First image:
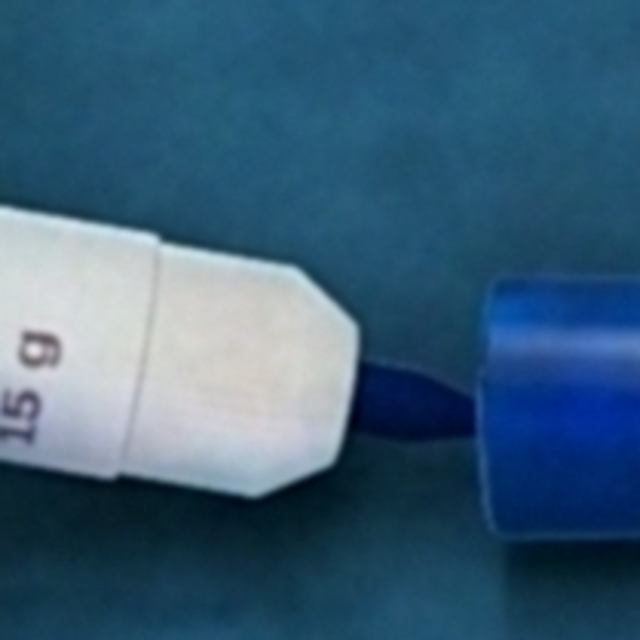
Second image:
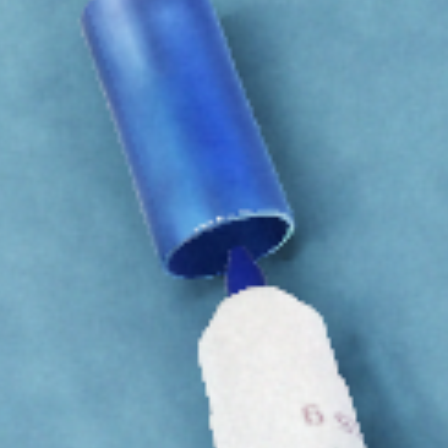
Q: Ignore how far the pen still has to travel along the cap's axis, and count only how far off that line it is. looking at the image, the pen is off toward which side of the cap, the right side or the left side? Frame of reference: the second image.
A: the right side

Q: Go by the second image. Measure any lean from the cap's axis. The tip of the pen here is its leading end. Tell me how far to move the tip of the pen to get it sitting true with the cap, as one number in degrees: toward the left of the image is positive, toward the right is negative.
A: 4°

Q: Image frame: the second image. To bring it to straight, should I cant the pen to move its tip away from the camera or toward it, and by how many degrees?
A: Tip toward the camera, 18°

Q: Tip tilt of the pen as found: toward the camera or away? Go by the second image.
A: As found, the tip is tilted 18° away from the camera.

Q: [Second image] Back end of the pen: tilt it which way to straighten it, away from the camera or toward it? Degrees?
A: Away from the camera, 18°
